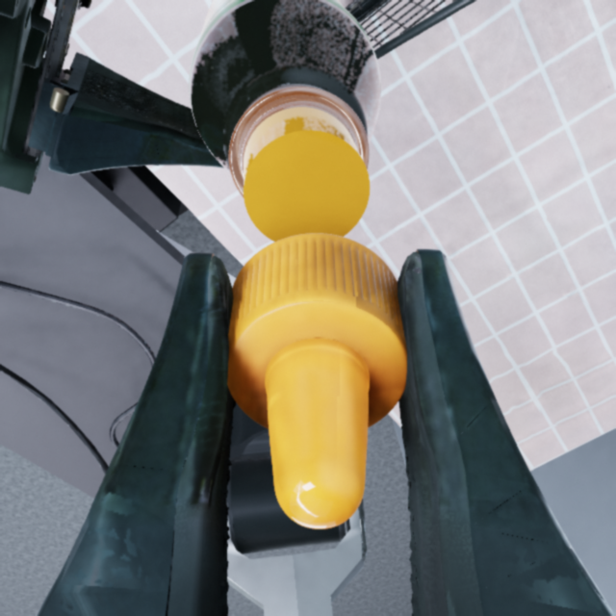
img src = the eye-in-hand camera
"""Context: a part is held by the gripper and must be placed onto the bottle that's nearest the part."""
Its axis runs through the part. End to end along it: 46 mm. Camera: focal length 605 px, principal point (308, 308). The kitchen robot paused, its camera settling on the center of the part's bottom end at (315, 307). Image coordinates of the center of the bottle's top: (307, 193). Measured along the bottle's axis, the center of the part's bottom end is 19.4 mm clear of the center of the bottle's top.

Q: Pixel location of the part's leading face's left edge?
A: (232, 319)
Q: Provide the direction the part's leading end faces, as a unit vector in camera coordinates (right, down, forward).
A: [0.00, -0.56, 0.83]
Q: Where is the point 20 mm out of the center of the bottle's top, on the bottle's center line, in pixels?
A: (317, 240)
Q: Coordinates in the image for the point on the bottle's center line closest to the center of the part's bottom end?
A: (316, 238)
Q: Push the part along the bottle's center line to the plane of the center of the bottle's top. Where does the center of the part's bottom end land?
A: (306, 257)
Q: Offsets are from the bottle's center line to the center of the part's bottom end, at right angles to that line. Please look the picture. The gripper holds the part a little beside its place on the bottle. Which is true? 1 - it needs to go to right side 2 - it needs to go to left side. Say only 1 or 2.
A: 1
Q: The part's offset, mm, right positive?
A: -2.5 mm
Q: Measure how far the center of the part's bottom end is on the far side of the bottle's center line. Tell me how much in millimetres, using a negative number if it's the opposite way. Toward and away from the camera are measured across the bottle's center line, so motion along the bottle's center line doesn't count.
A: 14.3
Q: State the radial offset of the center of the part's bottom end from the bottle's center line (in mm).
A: 14.5 mm
